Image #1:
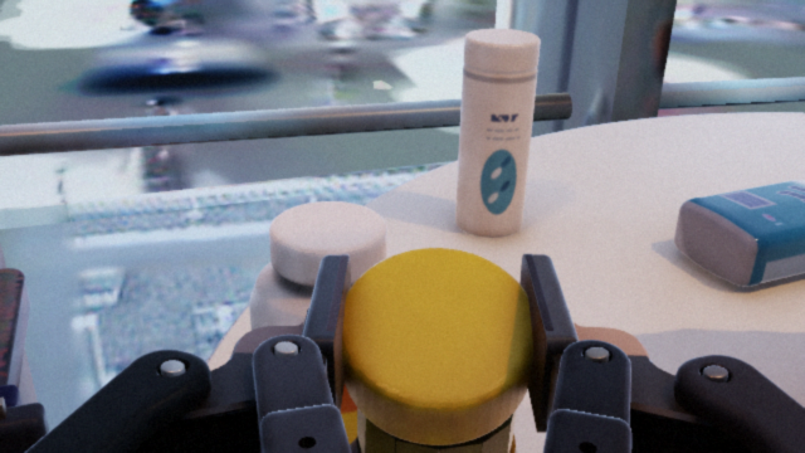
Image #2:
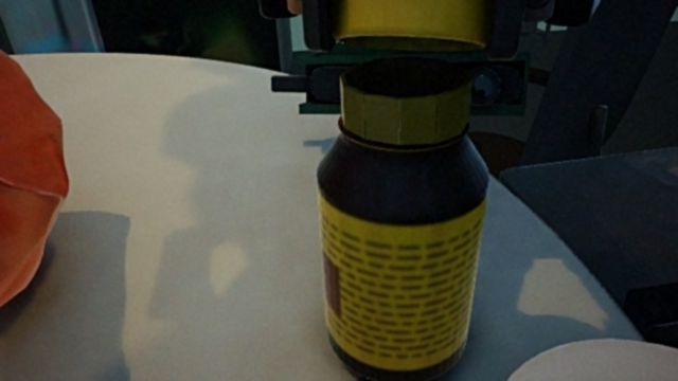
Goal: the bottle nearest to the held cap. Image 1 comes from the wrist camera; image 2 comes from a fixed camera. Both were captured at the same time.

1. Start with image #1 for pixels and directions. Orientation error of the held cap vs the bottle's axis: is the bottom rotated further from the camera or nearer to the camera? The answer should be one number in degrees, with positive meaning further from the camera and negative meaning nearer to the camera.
+19.9

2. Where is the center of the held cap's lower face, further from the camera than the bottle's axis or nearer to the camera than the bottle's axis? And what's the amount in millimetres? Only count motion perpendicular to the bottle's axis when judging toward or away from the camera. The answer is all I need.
0.3 mm further

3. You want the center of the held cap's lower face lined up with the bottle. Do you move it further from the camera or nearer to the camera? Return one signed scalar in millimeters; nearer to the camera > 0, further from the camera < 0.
+0.3

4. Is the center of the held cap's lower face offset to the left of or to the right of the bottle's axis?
Left

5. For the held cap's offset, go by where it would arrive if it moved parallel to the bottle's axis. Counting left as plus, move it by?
-0.7 mm
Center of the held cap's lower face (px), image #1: [435, 362]
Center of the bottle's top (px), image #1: [437, 393]
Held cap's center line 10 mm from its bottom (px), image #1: [437, 336]
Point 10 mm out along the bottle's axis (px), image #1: [439, 357]
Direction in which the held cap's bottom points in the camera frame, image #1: [0.00, 0.69, 0.72]
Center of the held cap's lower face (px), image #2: [408, 45]
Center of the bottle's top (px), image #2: [405, 75]
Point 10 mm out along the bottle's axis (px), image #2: [406, 38]
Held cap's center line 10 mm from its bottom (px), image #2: [411, 5]
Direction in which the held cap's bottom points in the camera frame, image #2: [-0.05, 0.98, 0.20]
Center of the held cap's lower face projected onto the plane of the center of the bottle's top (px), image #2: [407, 75]
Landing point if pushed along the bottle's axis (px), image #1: [434, 392]

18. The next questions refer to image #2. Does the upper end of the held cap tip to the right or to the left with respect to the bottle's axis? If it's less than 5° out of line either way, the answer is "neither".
neither
